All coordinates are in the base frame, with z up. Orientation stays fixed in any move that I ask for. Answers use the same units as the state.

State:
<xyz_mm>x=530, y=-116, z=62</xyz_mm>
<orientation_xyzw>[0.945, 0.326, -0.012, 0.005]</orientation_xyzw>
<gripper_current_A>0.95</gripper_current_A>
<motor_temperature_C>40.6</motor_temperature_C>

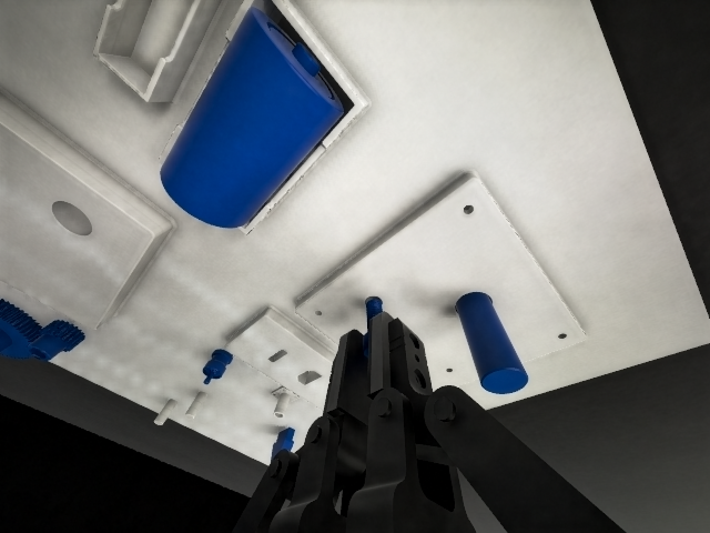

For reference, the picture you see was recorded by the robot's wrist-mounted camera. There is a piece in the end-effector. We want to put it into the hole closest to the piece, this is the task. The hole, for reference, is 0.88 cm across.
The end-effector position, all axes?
x=530, y=-116, z=62
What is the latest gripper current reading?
0.95 A
